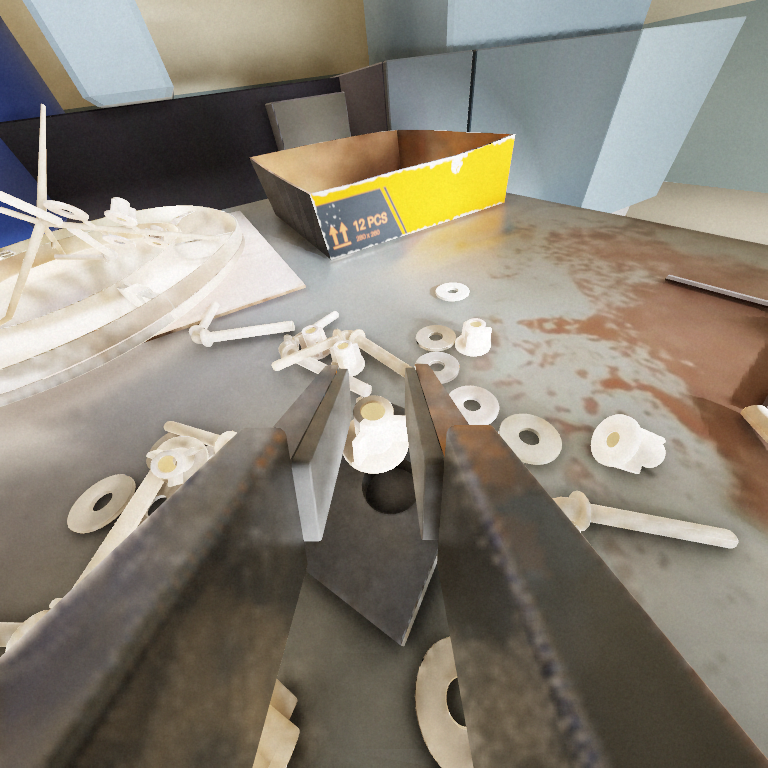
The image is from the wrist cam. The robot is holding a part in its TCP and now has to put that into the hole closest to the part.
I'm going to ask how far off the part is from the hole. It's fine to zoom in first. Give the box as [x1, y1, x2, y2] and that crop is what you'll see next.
[300, 380, 470, 550]
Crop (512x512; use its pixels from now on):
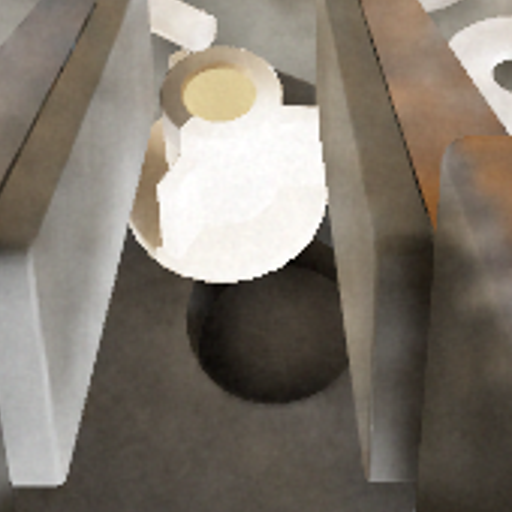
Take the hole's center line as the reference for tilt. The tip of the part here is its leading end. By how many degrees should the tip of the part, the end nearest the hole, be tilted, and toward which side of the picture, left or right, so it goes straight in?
6° to the right
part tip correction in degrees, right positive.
6
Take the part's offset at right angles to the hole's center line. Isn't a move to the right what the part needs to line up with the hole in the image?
Yes
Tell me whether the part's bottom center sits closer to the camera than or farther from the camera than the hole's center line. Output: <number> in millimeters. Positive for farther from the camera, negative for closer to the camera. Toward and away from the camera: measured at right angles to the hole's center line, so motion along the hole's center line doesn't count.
4
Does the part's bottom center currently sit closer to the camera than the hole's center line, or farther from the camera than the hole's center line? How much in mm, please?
farther, 4 mm
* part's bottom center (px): [225, 188]
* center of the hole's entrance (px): [274, 310]
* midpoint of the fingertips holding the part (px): [233, 37]
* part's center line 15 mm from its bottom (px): [221, 111]
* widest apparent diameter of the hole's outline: 179 px
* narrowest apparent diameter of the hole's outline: 172 px
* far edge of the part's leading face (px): [208, 108]
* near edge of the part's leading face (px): [245, 281]
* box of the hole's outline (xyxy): [186, 230, 364, 404]
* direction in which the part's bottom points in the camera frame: [0.01, 0.69, 0.72]
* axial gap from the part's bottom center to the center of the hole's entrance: 26 mm
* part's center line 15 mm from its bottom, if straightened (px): [206, 111]
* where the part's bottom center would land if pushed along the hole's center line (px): [250, 288]
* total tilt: 6 deg
